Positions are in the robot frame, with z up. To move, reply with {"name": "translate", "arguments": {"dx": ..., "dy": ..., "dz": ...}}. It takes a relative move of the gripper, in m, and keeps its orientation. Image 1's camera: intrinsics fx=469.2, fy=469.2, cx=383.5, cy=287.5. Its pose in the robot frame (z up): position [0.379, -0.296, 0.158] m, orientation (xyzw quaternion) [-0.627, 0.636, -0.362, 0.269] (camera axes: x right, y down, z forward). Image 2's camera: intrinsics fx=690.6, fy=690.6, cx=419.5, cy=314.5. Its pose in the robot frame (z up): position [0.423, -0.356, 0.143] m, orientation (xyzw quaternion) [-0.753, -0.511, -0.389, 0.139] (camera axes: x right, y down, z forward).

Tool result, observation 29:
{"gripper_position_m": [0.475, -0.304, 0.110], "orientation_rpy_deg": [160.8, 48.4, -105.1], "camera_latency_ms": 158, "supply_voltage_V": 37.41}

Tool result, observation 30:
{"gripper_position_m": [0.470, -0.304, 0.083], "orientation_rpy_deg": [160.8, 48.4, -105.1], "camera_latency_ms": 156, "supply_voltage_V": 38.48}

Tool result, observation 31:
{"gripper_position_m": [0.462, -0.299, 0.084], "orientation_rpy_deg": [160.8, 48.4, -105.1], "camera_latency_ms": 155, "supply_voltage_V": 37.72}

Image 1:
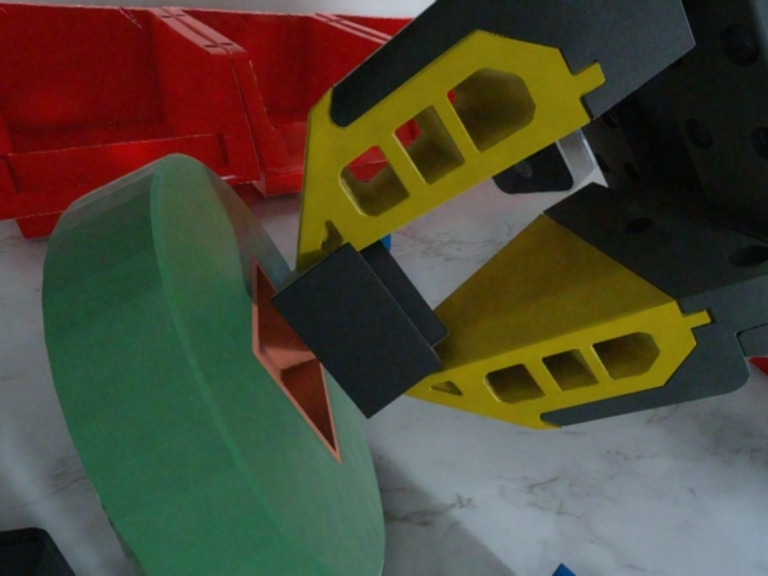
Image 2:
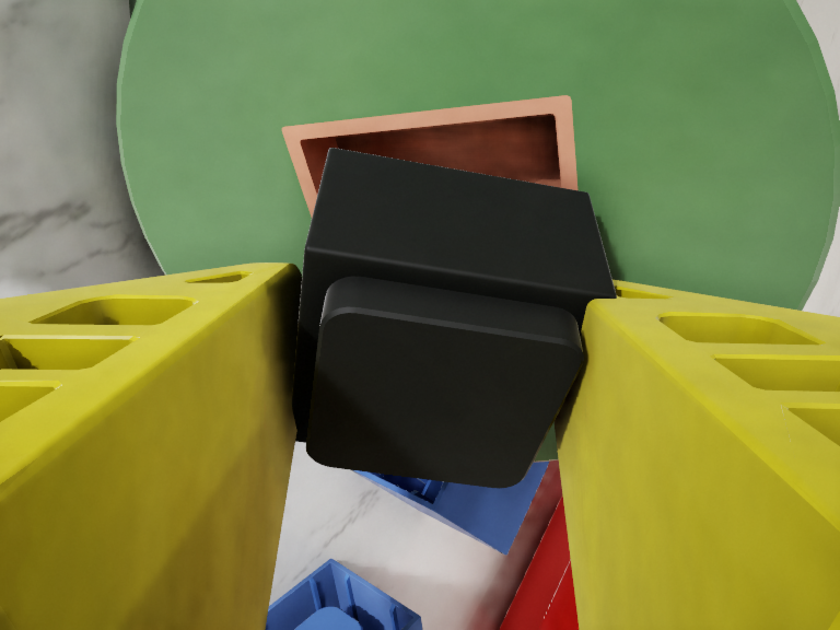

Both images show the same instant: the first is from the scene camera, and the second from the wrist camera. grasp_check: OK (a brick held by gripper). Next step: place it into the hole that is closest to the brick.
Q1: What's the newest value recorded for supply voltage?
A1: 37.72 V
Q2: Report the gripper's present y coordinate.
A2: -0.299 m
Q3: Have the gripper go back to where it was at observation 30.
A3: {"name": "translate", "arguments": {"dx": 0.008, "dy": -0.005, "dz": -0.001}}
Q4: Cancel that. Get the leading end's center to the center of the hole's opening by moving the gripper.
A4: {"name": "translate", "arguments": {"dx": -0.001, "dy": 0.006, "dz": -0.004}}
